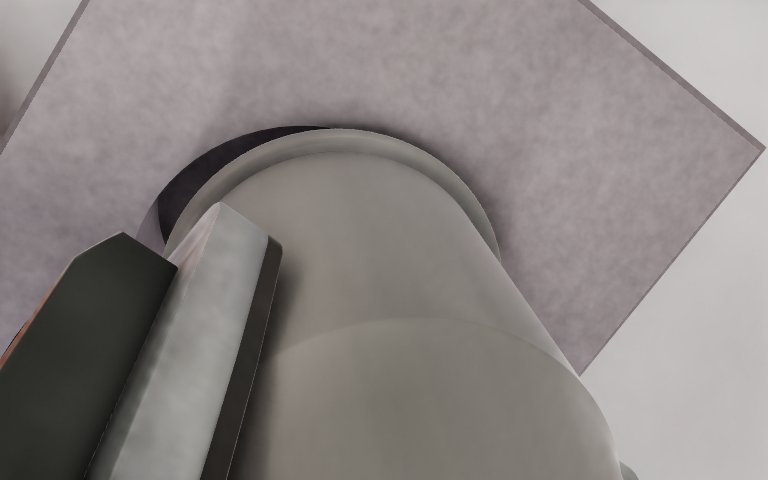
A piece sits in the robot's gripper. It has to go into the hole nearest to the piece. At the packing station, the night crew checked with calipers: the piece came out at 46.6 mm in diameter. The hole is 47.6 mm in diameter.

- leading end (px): [333, 292]
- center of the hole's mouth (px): [302, 291]
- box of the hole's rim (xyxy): [127, 125, 464, 434]
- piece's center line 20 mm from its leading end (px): [351, 361]
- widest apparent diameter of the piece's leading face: 336 px
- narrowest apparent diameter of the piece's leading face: 305 px
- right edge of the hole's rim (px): [464, 258]
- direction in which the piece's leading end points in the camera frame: [-0.16, -0.34, 0.93]

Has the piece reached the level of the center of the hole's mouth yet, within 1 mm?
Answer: no
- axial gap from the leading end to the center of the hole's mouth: 3.2 mm
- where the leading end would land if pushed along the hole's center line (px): [331, 282]
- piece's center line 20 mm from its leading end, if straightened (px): [351, 363]

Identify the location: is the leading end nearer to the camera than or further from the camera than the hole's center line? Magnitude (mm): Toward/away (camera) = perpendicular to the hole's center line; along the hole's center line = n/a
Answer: 0.4 mm nearer

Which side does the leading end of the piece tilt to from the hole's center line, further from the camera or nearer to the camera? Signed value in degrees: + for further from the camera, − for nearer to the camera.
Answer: 0

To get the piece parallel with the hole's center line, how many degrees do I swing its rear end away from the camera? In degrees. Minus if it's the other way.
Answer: 0
